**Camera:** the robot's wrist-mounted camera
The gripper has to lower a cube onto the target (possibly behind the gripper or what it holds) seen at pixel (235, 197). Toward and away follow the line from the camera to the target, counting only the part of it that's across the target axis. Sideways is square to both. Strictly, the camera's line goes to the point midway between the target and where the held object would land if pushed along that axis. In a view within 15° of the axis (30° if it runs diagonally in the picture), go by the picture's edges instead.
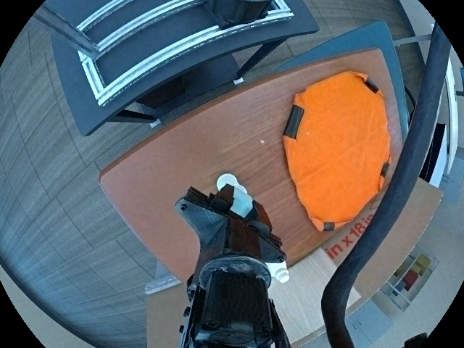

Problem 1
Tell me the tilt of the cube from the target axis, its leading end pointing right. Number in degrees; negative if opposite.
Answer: 15
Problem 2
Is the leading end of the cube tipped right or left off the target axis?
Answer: right
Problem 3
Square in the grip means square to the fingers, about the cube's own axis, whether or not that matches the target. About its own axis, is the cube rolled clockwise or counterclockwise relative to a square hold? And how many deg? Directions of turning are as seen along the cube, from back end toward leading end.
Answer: 1 deg clockwise
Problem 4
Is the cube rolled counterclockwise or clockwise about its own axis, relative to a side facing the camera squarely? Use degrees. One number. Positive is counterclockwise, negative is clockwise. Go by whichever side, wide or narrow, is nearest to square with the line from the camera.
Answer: -31
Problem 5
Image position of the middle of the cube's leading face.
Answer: (236, 199)
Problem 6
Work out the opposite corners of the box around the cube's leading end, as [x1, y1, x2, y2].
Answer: [221, 184, 252, 212]
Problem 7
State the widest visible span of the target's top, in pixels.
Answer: 26
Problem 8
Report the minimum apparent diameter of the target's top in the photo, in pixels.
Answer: 23
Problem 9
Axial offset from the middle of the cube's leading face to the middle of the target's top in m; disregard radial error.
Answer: Unclear at this size: probably 0.0000 to 0.0110 m. A closer look would settle it.
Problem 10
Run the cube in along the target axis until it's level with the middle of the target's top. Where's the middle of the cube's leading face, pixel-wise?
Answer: (235, 197)
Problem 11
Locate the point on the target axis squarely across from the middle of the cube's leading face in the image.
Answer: (236, 199)
